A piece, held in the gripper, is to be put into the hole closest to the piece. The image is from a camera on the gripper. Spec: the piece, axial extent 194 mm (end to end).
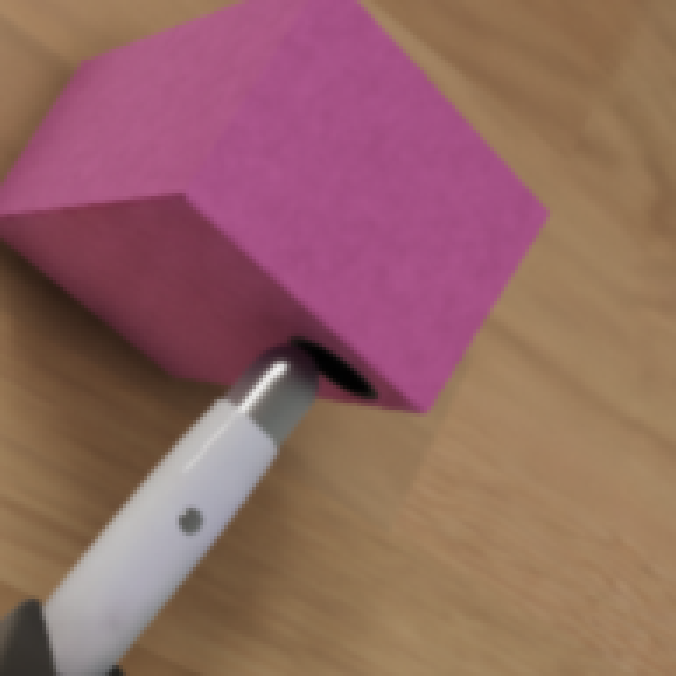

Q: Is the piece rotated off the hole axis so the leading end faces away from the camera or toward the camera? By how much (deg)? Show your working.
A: If it were straight, the piece would be seen about 73° from end-on
It's seen about 71° from end-on
Its rear end leans 73 - 71 = 2° toward the camera, so its leading end points away from the camera
Answer: Away, 2°
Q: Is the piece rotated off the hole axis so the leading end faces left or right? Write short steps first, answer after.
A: Leading end at [306, 353]
50 mm back along its center line: [110, 596]
If it were straight, that would be at [140, 618]
The difference has a component of 36.6 px left
At about 6.41 px/mm, that's 36.6 / 6.41 = 5.7 mm
Its rear end leans asin(5.7 / 50) = 7° that way, so its leading end points right
Answer: Right
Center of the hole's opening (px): [333, 368]
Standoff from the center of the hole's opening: 1.4 mm
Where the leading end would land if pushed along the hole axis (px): [310, 346]
